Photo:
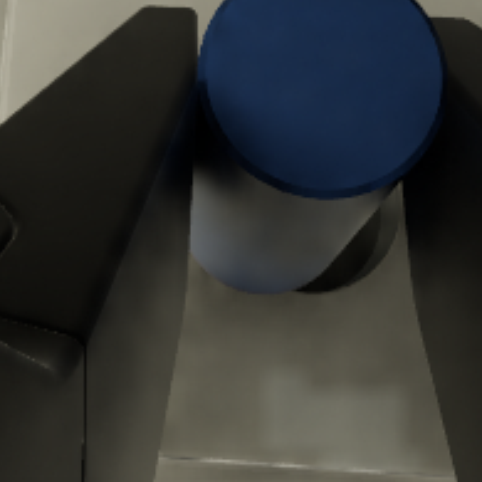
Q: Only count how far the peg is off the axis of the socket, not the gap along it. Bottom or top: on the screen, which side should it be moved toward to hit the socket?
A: top
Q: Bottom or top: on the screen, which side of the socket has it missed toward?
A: bottom
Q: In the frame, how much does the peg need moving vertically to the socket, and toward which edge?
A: 0.8 mm, toward the top edge
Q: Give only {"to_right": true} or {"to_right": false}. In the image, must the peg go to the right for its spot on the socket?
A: {"to_right": true}
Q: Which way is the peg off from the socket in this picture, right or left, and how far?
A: Left, 4.8 mm
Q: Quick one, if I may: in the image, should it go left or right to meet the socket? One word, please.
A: right
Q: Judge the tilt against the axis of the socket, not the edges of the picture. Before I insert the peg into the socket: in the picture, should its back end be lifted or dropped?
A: Dropped
